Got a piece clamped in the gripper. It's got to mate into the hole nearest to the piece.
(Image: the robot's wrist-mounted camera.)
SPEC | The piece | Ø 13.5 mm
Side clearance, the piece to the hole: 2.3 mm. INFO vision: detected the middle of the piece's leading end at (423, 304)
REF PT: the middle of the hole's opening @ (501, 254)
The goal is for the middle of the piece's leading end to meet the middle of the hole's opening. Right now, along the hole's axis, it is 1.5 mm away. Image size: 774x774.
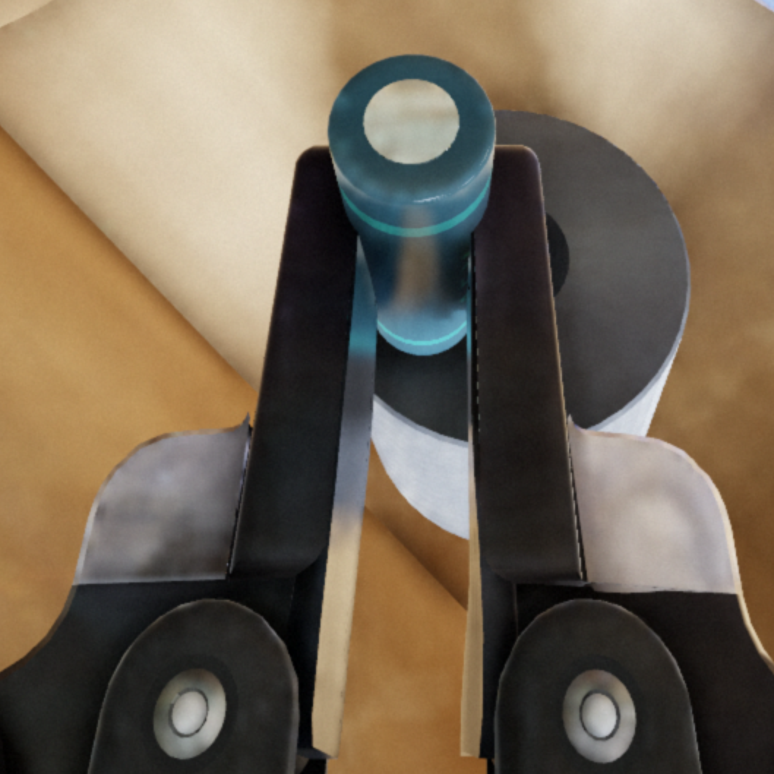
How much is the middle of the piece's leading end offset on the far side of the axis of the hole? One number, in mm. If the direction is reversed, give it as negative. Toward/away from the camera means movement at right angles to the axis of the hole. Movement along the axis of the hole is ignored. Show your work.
Leading end at (423, 304), hole at (501, 254)
Gap along the axis ≈ 1.5 mm
Pushed straight in, it lands at (424, 309)
Its miss has a component of 46.3 px towards the camera
Scale that way ≈ 7.03 px/mm
Offset = 46.3 / 7.03 = 6.6 mm
Final answer: -6.6
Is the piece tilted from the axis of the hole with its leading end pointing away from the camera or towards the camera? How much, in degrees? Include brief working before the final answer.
If it were straight, the piece would be seen about 25° from end-on
It's seen about 16° from end-on
Its tail end leans 25 - 16 = 9° towards the camera, so its leading end points away from the camera
Final answer: 9 degrees away
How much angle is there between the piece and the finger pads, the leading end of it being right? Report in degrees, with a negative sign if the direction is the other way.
0
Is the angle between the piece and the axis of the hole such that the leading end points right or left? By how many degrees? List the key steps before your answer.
Leading end at (423, 304)
50 mm back along its center line: (411, 122)
If it were straight, that would be at (376, 51)
The difference has a component of 30.4 px right
At about 12.12 px/mm, that's 30.4 / 12.12 = 2.5 mm
Its tail end leans asin(2.5 / 50) = 3° that way, so its leading end points left
Final answer: 3 degrees left
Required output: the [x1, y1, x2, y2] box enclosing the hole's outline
[434, 196, 569, 319]
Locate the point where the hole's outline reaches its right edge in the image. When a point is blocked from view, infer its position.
(568, 248)
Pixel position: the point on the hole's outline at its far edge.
(493, 196)
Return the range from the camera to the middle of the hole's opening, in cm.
11.9 cm
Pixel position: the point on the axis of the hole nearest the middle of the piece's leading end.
(501, 249)
